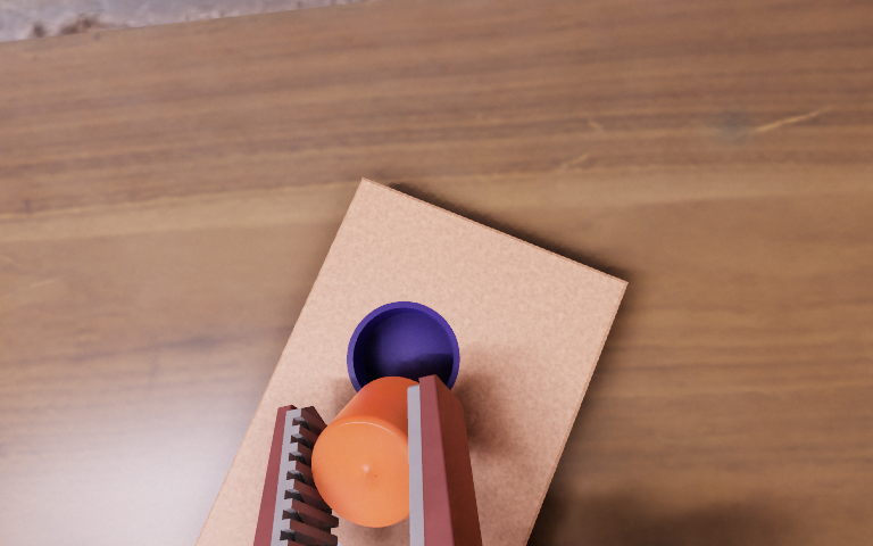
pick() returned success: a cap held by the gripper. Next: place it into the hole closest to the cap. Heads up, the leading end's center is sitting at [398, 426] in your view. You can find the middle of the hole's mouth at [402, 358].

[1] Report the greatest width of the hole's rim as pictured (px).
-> 103

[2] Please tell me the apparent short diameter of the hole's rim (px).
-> 100

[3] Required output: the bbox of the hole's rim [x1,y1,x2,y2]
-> [353, 307, 453, 409]

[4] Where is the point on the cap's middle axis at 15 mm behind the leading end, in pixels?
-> [379, 453]

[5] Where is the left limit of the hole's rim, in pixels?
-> [352, 358]

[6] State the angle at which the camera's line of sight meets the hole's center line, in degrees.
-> 8

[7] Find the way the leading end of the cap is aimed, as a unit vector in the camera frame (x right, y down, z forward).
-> [0.22, -0.17, 0.96]

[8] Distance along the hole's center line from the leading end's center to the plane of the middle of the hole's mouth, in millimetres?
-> Hard to tell when looking along the axis: roughly 0 to 10 mm. A look from the side would settle it.

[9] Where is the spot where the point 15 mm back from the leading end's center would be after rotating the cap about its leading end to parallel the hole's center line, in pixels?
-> [388, 433]

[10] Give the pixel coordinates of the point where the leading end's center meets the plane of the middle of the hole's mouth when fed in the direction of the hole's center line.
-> [400, 424]

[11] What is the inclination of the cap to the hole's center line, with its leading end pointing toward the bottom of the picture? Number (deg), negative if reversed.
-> -18

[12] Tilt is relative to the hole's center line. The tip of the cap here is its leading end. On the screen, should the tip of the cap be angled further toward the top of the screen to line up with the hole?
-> No

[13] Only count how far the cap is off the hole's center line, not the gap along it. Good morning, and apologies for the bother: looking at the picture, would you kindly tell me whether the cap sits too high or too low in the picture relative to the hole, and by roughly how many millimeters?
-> Too low, by 17.6 mm

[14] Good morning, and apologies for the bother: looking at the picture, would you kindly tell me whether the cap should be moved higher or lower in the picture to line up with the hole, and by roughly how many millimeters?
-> Higher, by 17.6 mm

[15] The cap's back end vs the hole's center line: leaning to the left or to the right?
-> left

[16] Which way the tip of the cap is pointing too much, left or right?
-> It points too much to the right.

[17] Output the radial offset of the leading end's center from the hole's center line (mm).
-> 17.6
